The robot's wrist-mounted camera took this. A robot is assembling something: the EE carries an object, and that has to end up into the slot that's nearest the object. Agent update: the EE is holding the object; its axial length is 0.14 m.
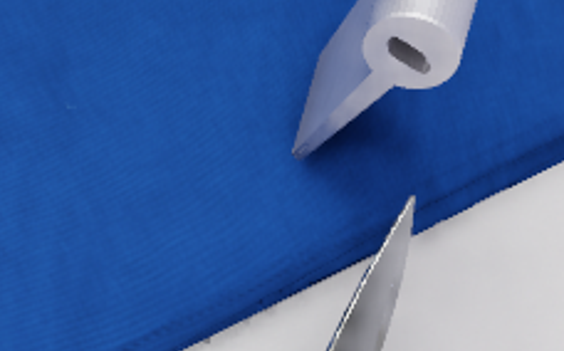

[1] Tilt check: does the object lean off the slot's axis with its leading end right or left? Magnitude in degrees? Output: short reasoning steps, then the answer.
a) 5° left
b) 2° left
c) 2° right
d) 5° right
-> Leading end at [413, 196]
20 mm back along its center line: [373, 300]
If it were straight, that would be at [383, 302]
The difference has a component of 10.2 px left
At about 5.5 px/mm, that's 10.2 / 5.5 = 1.9 mm
Its tail end leans asin(1.9 / 20) = 5° that way, so its leading end points right
So: d

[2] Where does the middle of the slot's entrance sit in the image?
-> [409, 56]

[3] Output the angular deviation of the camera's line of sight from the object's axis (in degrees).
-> 70°

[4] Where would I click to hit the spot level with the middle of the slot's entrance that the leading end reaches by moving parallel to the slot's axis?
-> [448, 71]
